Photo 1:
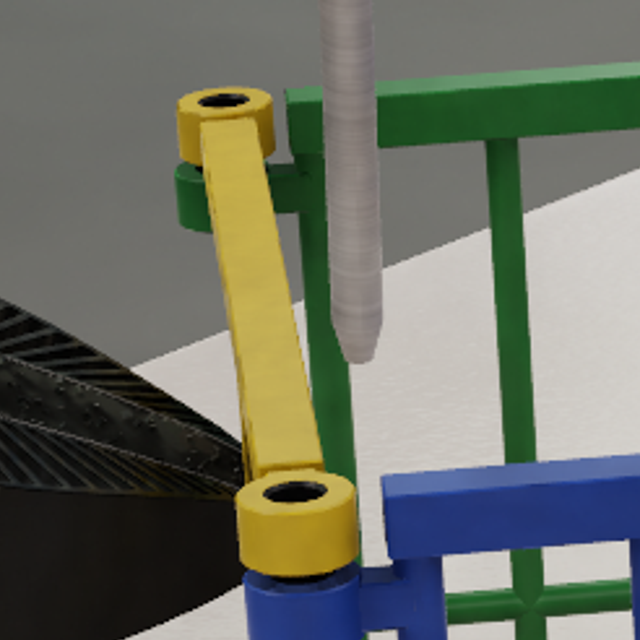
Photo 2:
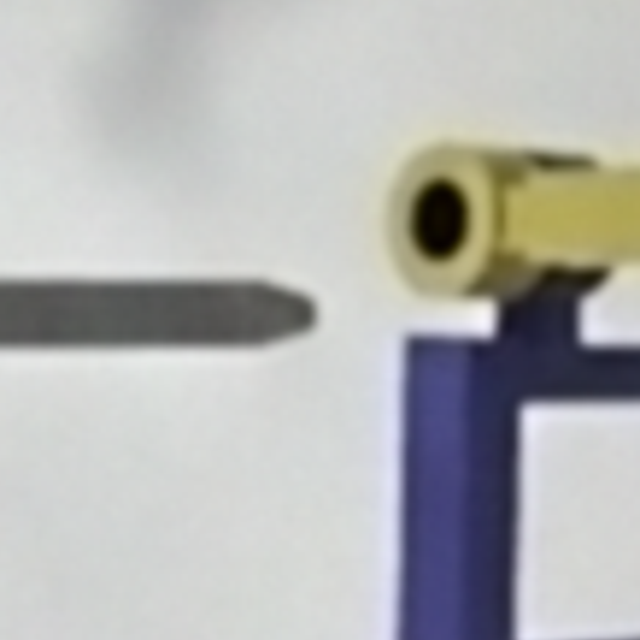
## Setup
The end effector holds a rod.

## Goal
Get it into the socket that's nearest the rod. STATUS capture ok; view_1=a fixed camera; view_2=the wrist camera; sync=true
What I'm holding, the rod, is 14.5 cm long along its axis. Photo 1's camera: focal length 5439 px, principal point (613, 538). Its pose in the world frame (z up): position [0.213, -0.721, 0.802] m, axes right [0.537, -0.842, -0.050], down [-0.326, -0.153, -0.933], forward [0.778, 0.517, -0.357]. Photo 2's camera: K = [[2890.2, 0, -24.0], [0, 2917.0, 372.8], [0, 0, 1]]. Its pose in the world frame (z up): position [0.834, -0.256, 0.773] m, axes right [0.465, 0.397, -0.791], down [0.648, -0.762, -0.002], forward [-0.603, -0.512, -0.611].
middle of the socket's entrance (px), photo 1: (295, 491)
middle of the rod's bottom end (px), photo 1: (359, 356)
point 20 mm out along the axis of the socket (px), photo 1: (283, 329)
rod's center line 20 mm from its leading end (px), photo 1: (353, 204)
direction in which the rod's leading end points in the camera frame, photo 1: [0.01, 0.85, 0.53]
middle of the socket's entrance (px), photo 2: (439, 220)
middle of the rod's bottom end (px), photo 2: (308, 313)
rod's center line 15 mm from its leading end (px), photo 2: (156, 314)
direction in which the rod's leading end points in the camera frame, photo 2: [0.90, -0.01, 0.44]
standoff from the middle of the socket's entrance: 16 mm
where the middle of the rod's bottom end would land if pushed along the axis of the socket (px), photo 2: (436, 316)
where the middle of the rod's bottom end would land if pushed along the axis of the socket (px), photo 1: (368, 485)
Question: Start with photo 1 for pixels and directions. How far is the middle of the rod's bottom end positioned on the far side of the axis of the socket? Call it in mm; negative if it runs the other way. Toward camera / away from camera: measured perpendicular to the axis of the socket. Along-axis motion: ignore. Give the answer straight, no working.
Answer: 0
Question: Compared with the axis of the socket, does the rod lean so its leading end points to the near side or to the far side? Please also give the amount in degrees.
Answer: 11 degrees to the far side
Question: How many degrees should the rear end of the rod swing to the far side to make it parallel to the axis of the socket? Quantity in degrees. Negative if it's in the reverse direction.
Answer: 11
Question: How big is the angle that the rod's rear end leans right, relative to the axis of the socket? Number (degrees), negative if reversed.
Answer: 1
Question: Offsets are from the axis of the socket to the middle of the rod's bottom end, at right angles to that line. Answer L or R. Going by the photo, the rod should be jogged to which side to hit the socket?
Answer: L
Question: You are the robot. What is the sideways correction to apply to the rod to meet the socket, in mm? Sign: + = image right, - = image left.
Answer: -8 mm
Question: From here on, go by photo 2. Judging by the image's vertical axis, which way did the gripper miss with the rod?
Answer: Down
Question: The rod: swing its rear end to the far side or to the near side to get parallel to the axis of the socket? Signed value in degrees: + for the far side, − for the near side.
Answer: -11
